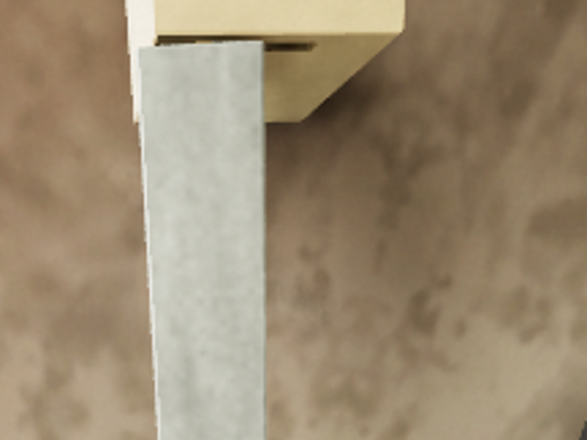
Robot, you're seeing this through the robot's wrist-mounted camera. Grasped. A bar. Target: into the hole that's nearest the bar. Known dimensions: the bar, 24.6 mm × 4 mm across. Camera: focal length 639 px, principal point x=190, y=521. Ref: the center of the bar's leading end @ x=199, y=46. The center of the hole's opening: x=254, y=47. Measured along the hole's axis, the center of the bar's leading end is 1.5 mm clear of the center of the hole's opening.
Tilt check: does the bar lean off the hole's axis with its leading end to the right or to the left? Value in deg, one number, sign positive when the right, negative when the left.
0
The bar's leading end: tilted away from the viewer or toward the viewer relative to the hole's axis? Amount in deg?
Away, 2 deg
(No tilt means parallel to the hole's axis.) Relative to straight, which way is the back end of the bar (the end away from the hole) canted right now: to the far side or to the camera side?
Camera side
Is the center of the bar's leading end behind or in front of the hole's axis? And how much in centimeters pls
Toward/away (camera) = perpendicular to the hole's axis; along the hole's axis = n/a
In front, 0.75 cm
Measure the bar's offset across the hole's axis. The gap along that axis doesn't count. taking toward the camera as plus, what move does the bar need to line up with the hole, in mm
-7.5 mm
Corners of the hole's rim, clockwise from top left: x=193, y=42, x=319, y=42, x=311, y=50, x=190, y=51
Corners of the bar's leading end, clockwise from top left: x=134, y=45, x=264, y=38, x=262, y=47, x=136, y=53
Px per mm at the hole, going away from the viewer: 1.8
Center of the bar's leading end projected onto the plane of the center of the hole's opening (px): x=199, y=37
